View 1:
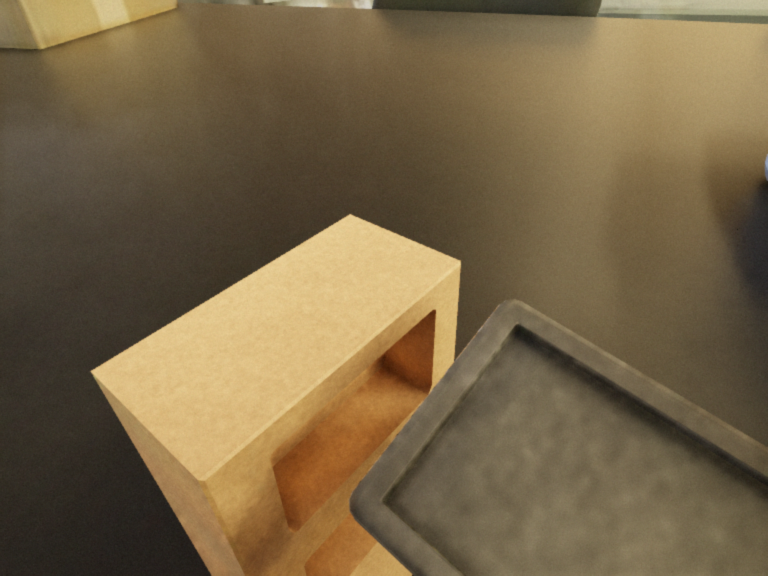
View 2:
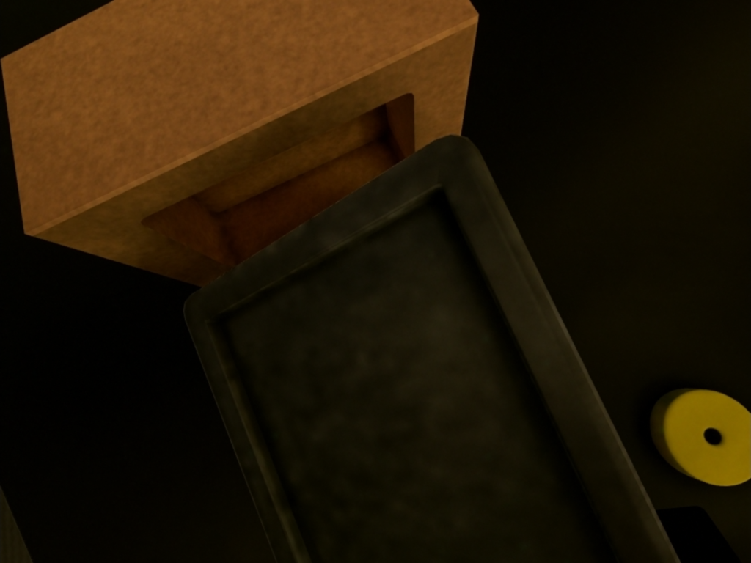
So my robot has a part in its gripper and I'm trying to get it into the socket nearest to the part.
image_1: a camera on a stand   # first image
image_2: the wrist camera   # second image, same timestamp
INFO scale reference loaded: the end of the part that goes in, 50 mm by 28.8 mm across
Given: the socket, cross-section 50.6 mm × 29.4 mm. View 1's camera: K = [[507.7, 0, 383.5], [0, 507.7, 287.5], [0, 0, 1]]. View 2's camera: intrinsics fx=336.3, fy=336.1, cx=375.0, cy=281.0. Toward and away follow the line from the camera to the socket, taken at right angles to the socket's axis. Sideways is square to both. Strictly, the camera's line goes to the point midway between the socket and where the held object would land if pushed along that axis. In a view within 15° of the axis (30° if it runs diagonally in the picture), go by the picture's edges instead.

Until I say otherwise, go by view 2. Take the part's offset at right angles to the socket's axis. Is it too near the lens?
Yes

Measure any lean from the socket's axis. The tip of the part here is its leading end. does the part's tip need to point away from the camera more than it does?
yes

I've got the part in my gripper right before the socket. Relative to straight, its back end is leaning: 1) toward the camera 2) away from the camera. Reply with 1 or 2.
2

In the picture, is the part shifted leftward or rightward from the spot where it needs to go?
It's shifted rightward.
